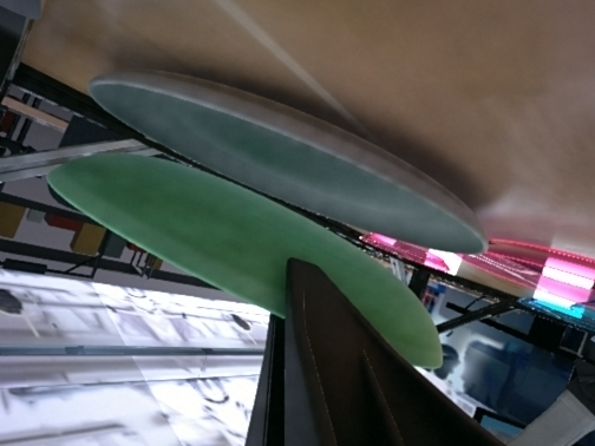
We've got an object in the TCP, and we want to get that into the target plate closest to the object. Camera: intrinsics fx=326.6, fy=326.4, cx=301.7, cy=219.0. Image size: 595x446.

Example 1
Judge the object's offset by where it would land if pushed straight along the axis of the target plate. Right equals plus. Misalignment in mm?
2.0 mm
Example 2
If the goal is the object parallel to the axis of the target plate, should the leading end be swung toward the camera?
yes
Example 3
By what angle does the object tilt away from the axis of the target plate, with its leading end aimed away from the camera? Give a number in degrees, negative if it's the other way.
2
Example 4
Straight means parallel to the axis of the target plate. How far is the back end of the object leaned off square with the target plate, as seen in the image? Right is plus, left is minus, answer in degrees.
-5°
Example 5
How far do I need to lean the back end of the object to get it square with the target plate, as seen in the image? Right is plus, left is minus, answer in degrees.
5°
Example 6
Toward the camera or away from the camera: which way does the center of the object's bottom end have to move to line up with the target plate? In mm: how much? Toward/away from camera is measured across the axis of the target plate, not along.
Hard to tell from this view: somewhere between 16.0 mm toward and 13.0 mm away. I'd look again from closer, or from another side.
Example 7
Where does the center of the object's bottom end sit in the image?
(282, 213)
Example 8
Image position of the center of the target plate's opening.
(290, 188)
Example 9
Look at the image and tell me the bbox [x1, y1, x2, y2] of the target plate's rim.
[91, 85, 482, 254]
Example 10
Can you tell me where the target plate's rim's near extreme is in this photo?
(305, 143)
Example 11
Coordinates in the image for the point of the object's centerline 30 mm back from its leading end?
(263, 251)
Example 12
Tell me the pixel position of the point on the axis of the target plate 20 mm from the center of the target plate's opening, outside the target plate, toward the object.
(279, 213)
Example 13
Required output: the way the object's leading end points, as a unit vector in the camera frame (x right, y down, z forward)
[0.44, -0.89, 0.08]
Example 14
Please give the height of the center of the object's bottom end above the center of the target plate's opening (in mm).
19.6 mm
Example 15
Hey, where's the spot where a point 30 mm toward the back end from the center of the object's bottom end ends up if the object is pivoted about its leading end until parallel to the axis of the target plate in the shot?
(267, 252)
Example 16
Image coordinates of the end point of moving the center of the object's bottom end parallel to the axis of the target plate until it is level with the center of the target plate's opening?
(293, 188)
